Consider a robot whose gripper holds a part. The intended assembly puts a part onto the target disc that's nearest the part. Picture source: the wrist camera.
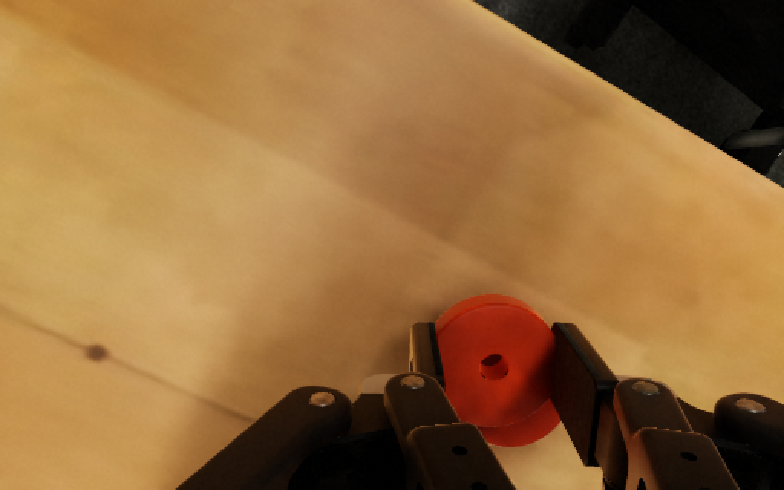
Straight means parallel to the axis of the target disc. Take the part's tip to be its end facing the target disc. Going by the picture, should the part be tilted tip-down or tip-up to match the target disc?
tip-down

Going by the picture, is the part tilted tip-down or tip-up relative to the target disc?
tip-up

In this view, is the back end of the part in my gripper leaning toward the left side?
Yes

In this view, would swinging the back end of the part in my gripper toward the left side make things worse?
Yes

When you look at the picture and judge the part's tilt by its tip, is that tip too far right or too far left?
The tip is too far right.

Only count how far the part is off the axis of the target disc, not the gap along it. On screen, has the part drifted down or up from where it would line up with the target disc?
Up

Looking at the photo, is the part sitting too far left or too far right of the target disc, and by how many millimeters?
Too far left, 10.0 mm
